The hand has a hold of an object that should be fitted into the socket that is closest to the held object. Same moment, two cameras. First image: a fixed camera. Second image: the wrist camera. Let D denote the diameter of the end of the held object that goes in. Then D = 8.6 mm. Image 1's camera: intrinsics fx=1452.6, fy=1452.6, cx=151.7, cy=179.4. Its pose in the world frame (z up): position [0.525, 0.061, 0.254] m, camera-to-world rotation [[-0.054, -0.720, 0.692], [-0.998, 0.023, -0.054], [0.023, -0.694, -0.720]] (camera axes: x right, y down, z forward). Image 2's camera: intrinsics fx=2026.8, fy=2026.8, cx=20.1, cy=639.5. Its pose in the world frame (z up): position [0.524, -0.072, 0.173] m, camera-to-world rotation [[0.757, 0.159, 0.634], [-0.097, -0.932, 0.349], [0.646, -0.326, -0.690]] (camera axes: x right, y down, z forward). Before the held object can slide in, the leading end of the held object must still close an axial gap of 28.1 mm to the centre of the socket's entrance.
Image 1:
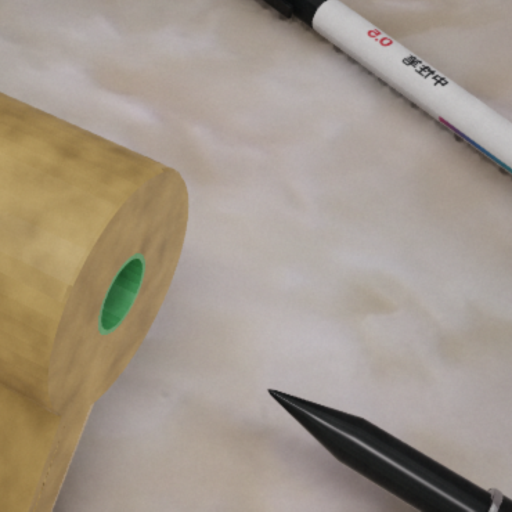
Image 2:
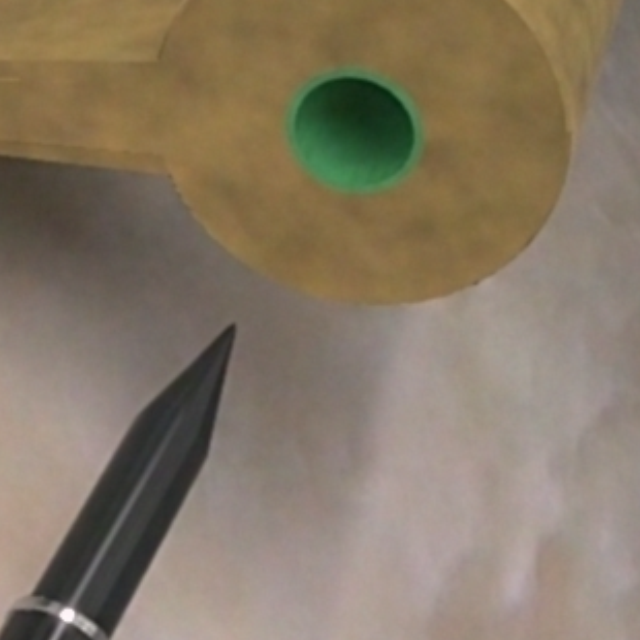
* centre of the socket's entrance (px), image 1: [122, 294]
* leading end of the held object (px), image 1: [267, 389]
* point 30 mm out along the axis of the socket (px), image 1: [278, 370]
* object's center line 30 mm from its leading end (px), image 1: [423, 484]
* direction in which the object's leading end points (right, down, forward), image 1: [-0.86, -0.51, 0.10]
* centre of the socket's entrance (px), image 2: [353, 132]
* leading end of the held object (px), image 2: [235, 323]
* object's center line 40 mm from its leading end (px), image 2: [62, 630]
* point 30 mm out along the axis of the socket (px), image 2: [281, 290]
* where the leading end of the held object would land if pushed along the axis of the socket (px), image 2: [304, 176]
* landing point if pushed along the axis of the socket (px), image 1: [125, 319]
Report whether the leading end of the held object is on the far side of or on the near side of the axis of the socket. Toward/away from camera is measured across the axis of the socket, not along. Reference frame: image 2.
far side
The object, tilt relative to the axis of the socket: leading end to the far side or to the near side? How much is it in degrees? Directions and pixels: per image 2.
near side, 15°
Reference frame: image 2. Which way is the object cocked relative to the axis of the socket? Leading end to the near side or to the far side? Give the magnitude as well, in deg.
near side, 15°
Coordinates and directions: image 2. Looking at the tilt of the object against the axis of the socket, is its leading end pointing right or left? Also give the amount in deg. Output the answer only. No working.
right, 3°
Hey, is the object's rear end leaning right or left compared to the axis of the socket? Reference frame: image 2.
left
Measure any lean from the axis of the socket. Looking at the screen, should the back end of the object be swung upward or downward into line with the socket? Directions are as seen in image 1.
upward
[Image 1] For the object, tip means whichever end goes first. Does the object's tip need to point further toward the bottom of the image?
Yes
